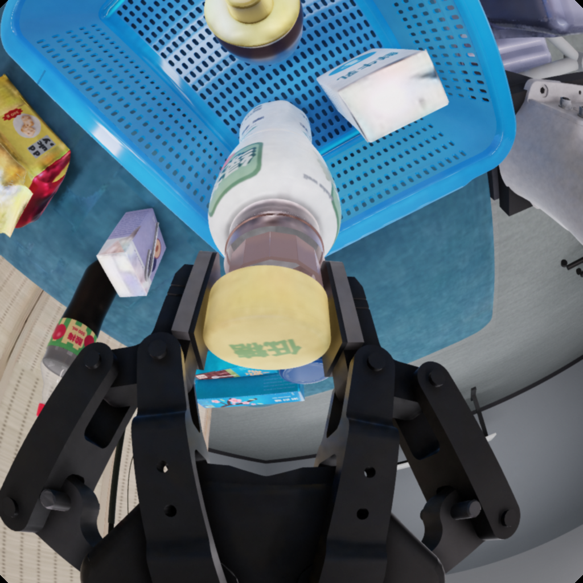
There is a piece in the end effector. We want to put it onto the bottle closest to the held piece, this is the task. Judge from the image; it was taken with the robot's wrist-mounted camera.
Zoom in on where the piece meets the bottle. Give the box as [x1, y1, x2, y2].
[180, 180, 390, 390]
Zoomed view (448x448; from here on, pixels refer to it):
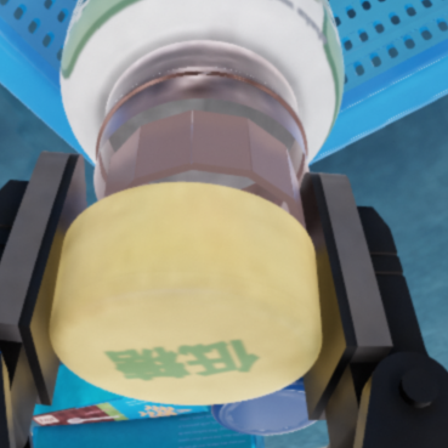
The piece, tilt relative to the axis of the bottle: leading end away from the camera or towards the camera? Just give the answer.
Towards
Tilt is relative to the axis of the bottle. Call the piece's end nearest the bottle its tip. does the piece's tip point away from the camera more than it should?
no
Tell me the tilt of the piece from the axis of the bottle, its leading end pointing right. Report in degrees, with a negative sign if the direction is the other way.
1
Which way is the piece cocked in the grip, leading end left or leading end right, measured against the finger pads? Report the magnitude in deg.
0 degrees
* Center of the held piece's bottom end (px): (188, 265)
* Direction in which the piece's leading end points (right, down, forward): [-0.01, -0.80, 0.59]
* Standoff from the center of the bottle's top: 0.0046 m
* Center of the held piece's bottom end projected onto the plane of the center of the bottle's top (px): (188, 243)
